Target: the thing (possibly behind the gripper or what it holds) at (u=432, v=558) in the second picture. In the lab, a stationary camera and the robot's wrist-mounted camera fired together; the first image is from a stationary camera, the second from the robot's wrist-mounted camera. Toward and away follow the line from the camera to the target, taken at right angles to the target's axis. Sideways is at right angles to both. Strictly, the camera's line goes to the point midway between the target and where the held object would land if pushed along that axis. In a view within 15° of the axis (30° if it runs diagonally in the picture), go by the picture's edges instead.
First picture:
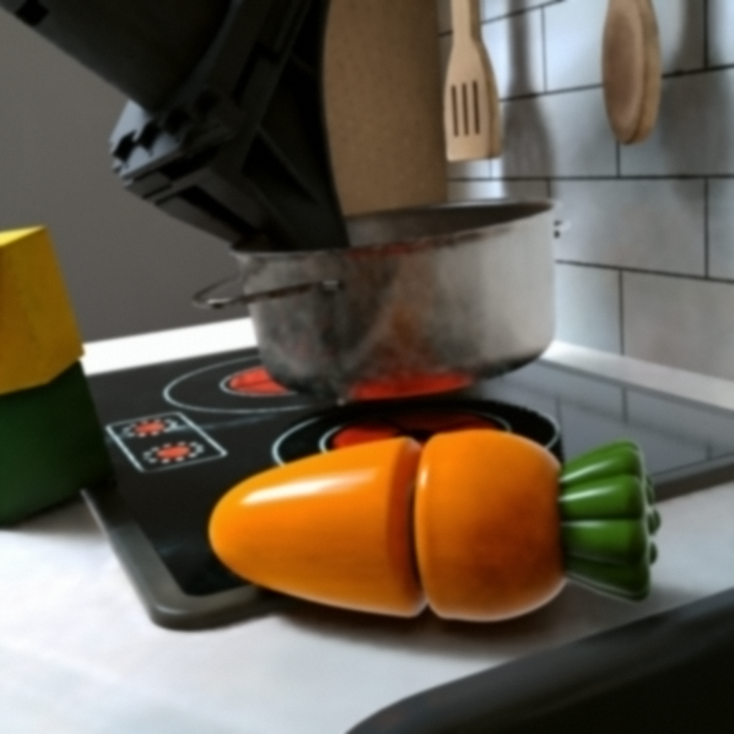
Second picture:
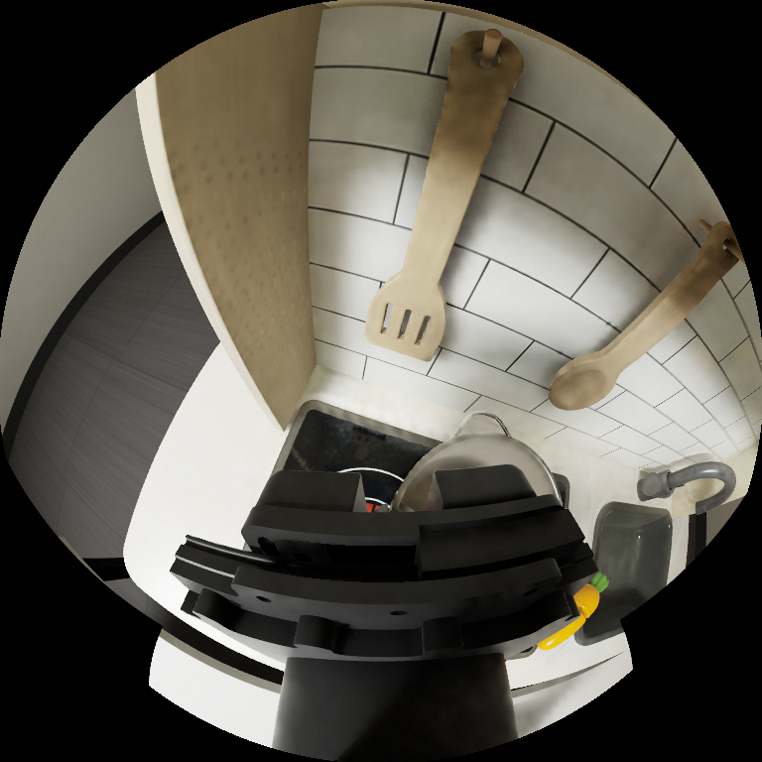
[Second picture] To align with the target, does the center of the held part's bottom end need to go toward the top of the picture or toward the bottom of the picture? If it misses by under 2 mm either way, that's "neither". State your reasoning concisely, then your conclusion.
Leading end at (456, 525), target at (432, 558)
Gap along the axis ≈ 12.2 mm
Pushed straight on, it lands at (449, 525)
Its miss has a component of 36.5 px toward the top of the picture
Scale that way ≈ 1.22 px/mm
Offset = 36.5 / 1.22 = 29.9 mm
=> Down
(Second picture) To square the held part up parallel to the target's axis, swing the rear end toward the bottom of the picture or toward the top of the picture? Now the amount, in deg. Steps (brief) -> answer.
Leading end at (456, 525)
10 mm back along its center line: (461, 526)
If it were straight, that would be at (461, 525)
The difference has a component of 0.6 px toward the bottom of the picture
At about 1.34 px/mm, that's 0.6 / 1.34 = 0.4 mm
Its rear end leans asin(0.4 / 10) = 2° that way, so its leading end points toward the top of the picture
=> 2° up
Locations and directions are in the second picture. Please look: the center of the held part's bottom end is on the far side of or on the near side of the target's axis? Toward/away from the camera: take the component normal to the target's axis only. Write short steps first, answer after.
The second picture: leading end at (456, 525), target at (432, 558)
The first picture: leading end at (410, 361), target at (334, 404)
Let g be the gap along the axis, d the offset away from the second picture's camera, and s the offset downward in the second picture
s ≈ -29.8 mm
In the second picture it looks 4.6 mm out along the axis: 0.36 g + 0.92 d + 0.18 s = 4.6
In the first picture it looks 13.0 mm out along the axis: 0.97 g - 0.24 d - 0.09 s = 13.0
Solving: g = 12.1 mm, d = 6.1 mm
=> Far side
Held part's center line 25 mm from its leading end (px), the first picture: (401, 296)
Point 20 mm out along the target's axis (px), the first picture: (328, 351)
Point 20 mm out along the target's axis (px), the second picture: (442, 562)
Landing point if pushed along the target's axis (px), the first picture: (412, 393)
